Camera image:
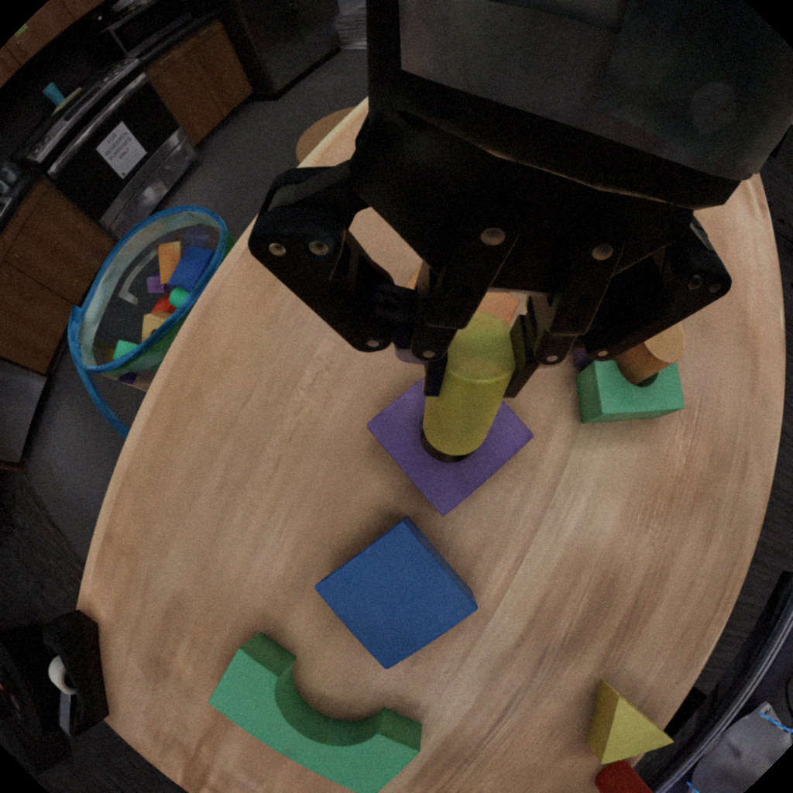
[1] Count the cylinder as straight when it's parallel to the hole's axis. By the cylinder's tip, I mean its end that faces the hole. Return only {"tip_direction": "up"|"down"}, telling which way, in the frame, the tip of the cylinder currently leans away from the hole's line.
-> {"tip_direction": "down"}
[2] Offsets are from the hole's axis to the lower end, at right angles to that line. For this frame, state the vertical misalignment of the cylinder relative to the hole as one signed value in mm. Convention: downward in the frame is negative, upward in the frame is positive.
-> +1.4 mm
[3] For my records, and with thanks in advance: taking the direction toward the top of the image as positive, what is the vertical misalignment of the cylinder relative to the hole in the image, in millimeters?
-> +1.4 mm
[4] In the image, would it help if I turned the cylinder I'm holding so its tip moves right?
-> Yes
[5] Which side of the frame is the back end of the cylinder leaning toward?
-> Right
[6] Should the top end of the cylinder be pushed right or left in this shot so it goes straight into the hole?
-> Left.
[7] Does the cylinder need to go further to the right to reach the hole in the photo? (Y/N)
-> N
